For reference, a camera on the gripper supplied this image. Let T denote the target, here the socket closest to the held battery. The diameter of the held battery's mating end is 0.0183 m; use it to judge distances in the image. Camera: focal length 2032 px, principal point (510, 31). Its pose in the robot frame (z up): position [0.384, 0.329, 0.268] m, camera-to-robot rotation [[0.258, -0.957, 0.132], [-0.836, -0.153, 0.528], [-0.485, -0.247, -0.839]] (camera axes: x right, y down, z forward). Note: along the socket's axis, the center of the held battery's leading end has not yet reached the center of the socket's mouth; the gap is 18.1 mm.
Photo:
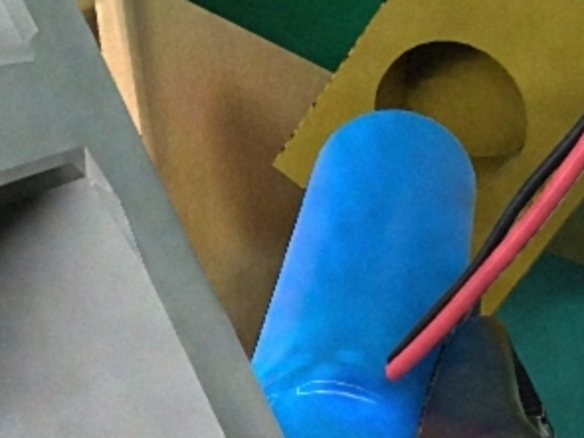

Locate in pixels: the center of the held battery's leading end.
(394, 183)
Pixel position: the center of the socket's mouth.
(450, 116)
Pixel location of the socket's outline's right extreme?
(527, 123)
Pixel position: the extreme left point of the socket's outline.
(374, 109)
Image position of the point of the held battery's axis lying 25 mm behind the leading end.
(375, 275)
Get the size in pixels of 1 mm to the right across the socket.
8.1
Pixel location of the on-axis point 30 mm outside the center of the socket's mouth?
(368, 212)
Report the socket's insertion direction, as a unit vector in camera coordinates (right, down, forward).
[0.26, -0.30, 0.92]
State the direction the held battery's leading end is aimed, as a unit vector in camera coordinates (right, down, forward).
[0.02, -0.30, 0.95]
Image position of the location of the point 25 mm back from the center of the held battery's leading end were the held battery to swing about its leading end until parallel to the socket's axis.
(317, 275)
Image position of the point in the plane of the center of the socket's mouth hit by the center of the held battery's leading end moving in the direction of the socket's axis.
(442, 127)
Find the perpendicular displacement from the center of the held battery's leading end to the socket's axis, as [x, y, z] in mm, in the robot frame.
[1.5, -1.0, 0.5]
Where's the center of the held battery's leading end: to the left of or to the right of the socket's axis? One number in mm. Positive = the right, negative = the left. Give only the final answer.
-1.0
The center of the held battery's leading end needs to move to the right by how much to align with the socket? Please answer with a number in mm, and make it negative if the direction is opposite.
1.0
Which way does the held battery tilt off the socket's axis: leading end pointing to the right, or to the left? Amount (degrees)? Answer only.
14° left
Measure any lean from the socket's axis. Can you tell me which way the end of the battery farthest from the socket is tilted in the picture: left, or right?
Right
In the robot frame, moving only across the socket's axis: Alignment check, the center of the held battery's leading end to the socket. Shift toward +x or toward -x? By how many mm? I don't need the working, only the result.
1.5 mm +x
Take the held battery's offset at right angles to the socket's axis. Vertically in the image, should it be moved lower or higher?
Higher
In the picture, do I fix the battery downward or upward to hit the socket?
Fix it upward in the picture.
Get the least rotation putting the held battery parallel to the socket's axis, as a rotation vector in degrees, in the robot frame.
[-12, -1, -7]
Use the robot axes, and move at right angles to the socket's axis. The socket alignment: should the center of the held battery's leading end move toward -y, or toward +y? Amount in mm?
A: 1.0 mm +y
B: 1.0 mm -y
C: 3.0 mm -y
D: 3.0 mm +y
B
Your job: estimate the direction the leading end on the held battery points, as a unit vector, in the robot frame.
[0.42, 0.53, -0.74]
